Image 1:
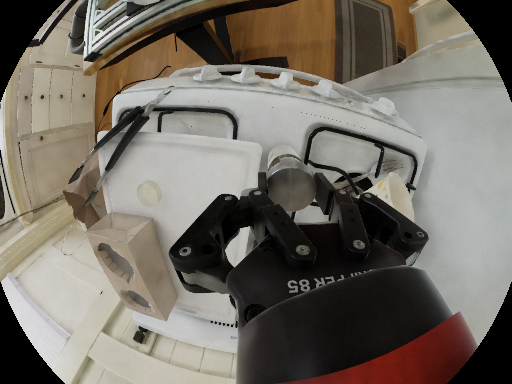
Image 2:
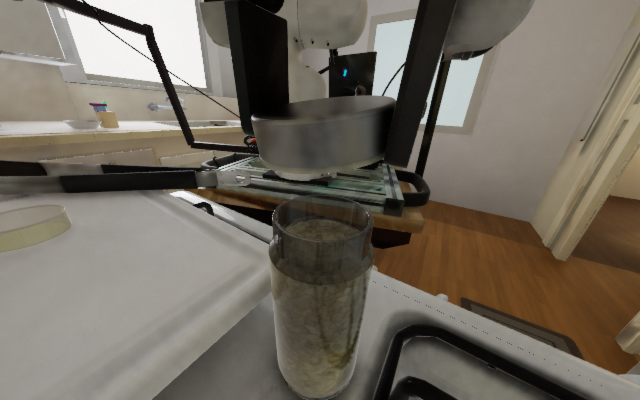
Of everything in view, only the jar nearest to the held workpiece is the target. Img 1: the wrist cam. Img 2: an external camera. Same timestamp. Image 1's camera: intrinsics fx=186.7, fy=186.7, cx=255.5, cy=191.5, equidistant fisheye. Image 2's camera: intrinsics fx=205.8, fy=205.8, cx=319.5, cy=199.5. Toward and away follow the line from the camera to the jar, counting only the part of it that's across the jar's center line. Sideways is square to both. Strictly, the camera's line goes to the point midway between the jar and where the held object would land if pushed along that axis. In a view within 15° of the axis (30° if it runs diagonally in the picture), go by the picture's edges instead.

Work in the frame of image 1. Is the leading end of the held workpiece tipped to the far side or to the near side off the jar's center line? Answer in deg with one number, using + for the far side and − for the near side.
-8
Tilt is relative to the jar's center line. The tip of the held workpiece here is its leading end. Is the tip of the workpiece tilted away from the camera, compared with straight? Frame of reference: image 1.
No
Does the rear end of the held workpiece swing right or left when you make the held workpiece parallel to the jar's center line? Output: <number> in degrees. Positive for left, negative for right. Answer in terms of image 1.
-7
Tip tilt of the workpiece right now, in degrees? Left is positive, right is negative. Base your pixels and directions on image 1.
-7°
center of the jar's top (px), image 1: [288, 177]
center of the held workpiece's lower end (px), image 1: [290, 183]
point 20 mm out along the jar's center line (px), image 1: [290, 183]
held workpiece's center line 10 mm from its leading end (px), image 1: [290, 189]
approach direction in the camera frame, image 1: [0.06, -0.38, 0.92]
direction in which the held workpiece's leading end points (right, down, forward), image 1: [0.13, -0.53, 0.84]
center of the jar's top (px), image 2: [322, 213]
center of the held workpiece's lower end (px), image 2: [325, 147]
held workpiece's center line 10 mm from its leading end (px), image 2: [322, 117]
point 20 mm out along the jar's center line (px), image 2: [325, 162]
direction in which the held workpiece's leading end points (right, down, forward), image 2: [0.10, 0.85, 0.52]
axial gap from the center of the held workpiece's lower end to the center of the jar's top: 24.5 mm
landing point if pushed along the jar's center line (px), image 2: [322, 210]
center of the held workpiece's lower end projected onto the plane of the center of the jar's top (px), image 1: [287, 175]
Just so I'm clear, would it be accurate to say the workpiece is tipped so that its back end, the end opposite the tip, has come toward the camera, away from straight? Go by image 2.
Yes
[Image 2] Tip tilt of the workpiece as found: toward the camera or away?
As found, the tip is tilted 7° away from the camera.
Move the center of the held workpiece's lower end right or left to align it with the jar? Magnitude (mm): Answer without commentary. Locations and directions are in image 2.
right, 0.1 mm
